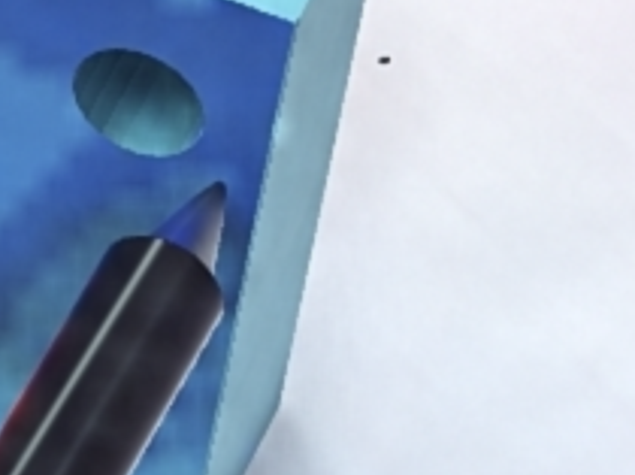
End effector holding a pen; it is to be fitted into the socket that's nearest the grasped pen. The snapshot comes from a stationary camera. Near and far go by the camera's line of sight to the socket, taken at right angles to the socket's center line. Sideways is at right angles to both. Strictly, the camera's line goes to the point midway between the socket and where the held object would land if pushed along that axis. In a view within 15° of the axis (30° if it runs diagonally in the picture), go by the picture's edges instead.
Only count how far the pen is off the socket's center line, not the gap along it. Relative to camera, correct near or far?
Near

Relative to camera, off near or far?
Far

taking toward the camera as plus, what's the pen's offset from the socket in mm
-3.0 mm

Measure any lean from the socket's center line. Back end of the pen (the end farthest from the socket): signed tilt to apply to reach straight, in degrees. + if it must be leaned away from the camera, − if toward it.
-5°

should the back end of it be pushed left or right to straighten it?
right

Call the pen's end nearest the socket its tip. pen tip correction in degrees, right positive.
-2

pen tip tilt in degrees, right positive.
2

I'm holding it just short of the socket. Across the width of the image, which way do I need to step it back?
To the left.

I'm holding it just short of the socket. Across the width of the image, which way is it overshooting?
To the right.

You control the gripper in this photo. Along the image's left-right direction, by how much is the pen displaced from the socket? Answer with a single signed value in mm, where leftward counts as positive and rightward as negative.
-8.5 mm
